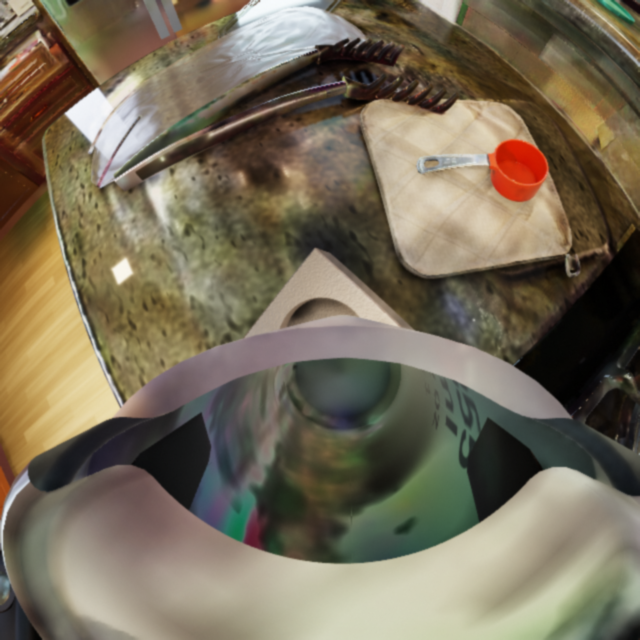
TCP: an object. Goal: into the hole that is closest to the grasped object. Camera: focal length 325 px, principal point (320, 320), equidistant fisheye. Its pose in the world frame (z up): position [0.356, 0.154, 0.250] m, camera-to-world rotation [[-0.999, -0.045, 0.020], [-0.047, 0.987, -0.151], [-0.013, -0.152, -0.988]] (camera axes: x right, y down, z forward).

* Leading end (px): (342, 371)
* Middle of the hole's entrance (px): (321, 345)
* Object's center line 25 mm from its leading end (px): (342, 381)
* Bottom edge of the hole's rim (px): (321, 391)
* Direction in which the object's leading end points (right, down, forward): [0.07, -0.02, 1.00]
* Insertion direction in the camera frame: [0.30, -0.10, 0.95]
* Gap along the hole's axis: 28.9 mm
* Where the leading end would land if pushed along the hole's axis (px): (354, 359)

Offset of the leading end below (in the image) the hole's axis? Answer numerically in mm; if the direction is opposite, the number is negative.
7.1

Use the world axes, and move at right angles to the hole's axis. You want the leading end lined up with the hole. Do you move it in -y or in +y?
-y

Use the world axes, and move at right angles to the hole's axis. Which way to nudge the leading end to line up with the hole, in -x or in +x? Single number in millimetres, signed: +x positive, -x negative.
19.6

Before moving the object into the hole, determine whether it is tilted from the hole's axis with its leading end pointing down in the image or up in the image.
Down

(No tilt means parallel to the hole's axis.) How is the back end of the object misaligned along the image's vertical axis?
Tilted up

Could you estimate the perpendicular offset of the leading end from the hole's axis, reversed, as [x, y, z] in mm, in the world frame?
[19.6, -7.5, -3.8]

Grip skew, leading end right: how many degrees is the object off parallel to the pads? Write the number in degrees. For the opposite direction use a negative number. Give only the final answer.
0

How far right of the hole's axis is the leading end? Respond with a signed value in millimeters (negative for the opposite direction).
20.1

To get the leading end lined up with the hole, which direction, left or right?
Left

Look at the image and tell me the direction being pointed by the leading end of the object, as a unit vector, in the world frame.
[-0.05, -0.17, -0.98]

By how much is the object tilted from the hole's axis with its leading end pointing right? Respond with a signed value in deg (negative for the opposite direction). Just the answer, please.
-13

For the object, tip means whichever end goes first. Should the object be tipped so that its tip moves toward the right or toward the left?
Its tip should move toward the right.
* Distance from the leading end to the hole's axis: 21.4 mm
